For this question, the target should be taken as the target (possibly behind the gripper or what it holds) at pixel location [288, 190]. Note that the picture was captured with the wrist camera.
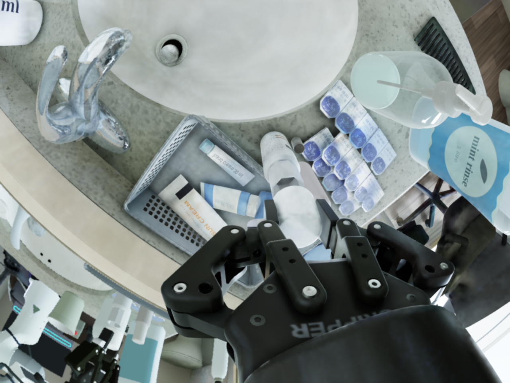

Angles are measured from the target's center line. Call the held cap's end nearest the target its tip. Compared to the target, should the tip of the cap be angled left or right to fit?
Left.
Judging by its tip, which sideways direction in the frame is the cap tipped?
Right
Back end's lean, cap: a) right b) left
b
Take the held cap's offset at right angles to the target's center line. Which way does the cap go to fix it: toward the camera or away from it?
Toward the camera, 5 mm.
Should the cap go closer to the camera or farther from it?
Closer
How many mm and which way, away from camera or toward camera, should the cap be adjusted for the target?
5 mm toward the camera.
